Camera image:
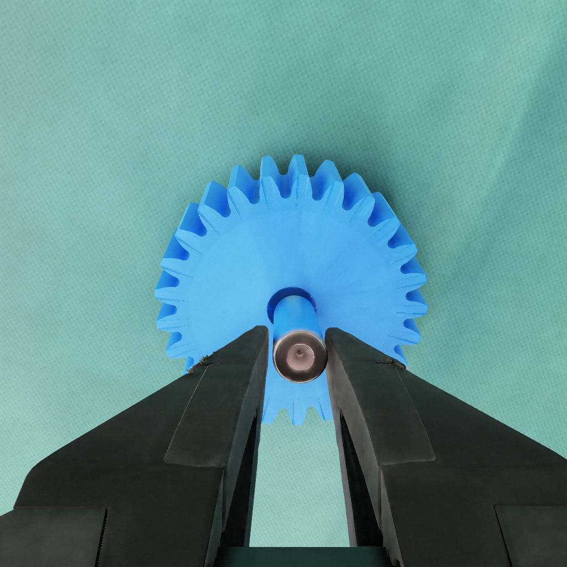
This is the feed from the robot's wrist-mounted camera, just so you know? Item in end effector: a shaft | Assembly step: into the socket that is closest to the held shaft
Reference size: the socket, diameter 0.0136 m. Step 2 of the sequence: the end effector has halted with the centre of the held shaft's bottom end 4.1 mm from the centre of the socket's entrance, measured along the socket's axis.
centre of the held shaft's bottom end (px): (294,315)
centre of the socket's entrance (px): (291,309)
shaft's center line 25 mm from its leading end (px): (296,333)
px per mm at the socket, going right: 3.4
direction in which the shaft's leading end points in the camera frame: [-0.01, -0.13, 0.99]
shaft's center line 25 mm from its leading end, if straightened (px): (298,356)
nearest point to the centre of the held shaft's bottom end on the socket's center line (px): (292,315)

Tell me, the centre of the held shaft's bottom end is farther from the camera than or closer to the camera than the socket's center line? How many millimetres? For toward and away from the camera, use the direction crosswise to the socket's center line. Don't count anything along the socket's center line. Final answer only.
0.1 mm farther

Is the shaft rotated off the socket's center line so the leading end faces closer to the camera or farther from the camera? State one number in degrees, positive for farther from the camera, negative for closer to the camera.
+14
